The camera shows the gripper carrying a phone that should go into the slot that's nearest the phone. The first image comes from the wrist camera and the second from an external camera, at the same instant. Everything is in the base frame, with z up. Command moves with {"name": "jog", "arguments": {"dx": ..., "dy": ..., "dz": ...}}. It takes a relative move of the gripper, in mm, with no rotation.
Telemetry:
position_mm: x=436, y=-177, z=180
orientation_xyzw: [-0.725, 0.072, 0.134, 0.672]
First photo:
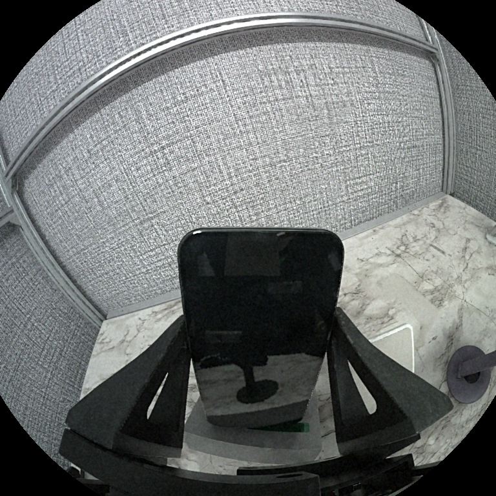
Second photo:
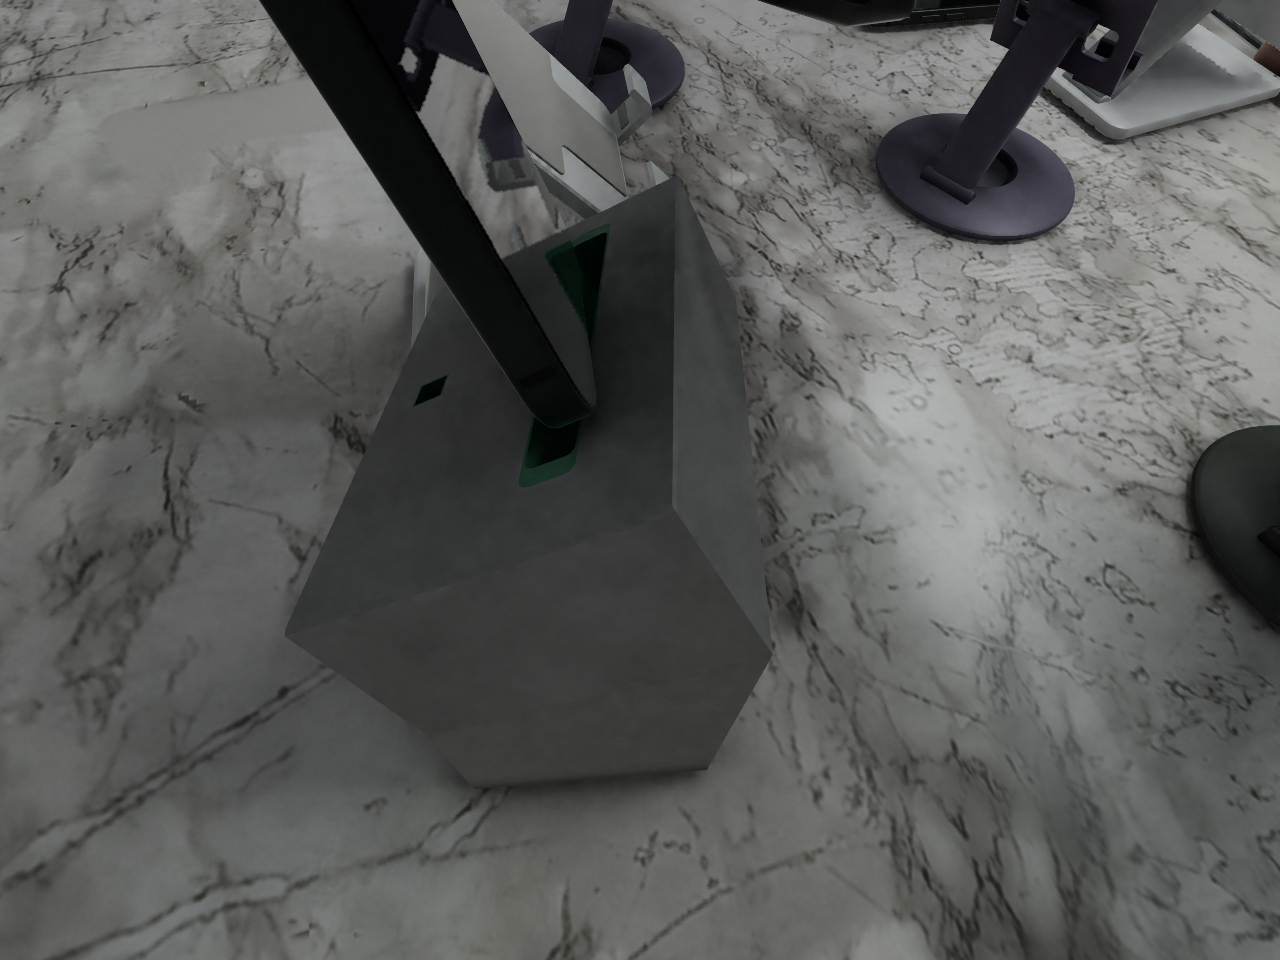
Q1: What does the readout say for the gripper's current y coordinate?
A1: -177
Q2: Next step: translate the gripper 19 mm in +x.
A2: {"name": "jog", "arguments": {"dx": 19, "dy": 0, "dz": 0}}
